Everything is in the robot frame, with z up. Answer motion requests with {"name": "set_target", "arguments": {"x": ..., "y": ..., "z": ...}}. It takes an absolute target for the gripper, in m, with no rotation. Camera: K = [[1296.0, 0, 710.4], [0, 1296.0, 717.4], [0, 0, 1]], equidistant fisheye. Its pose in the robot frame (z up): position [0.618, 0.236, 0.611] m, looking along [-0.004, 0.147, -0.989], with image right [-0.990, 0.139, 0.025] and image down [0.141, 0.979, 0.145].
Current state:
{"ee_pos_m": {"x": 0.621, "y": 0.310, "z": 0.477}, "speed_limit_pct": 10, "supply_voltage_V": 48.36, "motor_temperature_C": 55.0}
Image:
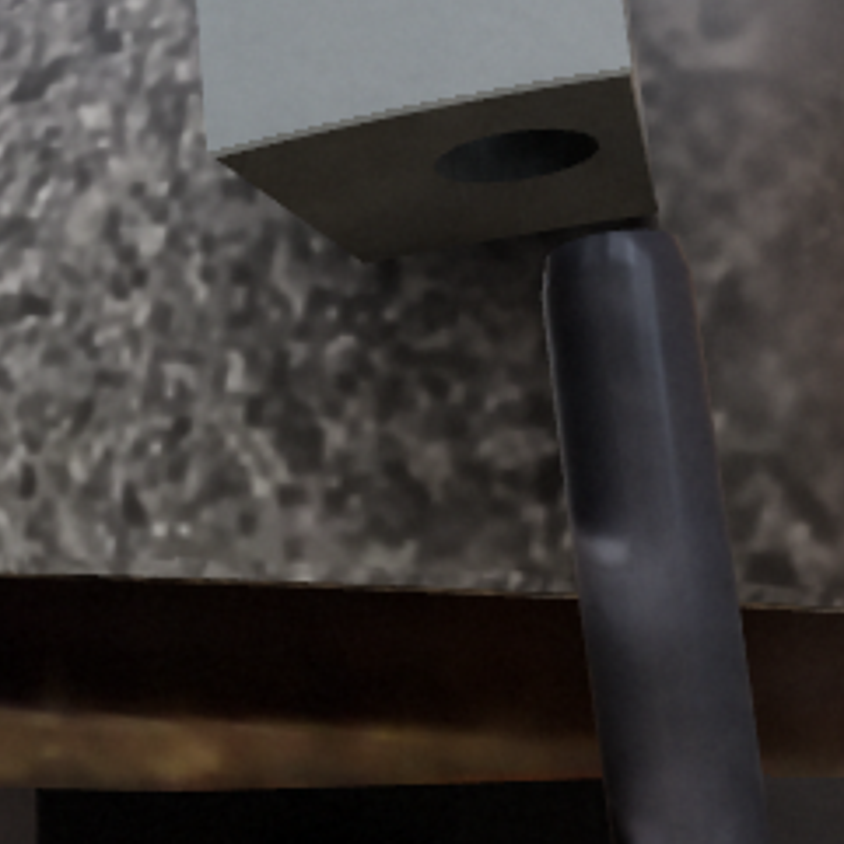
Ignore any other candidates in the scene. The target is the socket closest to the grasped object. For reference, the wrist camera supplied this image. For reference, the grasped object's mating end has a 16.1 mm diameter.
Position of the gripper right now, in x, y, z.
{"x": 0.621, "y": 0.310, "z": 0.477}
